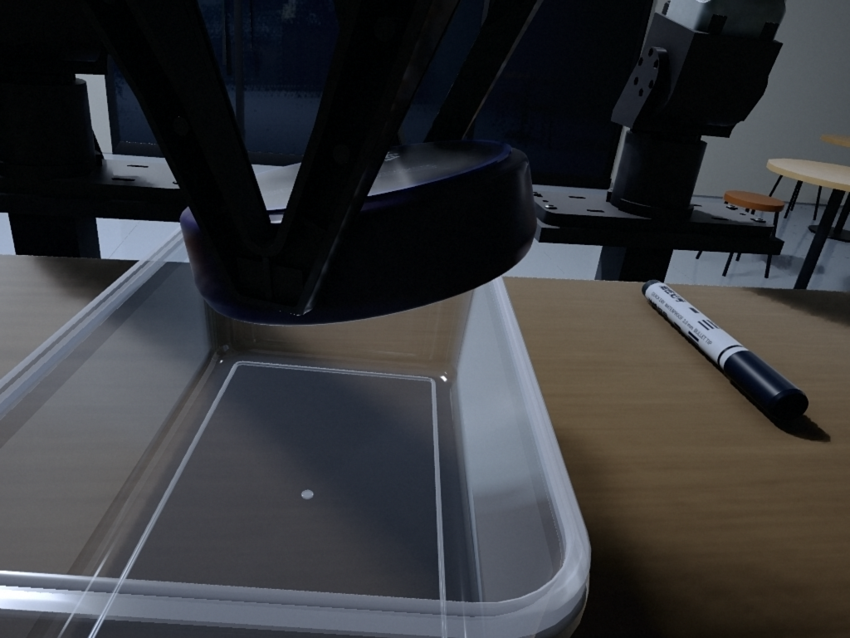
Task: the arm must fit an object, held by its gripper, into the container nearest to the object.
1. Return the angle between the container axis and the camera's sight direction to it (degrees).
64 degrees
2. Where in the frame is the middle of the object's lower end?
[371, 259]
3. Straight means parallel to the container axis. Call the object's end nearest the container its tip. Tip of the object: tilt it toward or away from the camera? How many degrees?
Away, 5°
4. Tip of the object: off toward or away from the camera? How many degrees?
Toward, 5°
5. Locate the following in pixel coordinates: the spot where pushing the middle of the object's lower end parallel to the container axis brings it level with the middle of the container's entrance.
[363, 361]
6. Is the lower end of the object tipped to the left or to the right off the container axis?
Right
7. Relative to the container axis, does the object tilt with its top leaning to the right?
No
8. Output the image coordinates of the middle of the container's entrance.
[313, 315]
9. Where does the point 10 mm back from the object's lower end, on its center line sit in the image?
[363, 218]
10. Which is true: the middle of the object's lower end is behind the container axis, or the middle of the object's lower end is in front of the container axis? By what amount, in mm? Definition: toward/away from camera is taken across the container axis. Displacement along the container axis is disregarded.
In front, 25.5 mm
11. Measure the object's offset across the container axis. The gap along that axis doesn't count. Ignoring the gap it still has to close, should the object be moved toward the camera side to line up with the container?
No
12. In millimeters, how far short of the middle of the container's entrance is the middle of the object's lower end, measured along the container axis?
28.1 mm
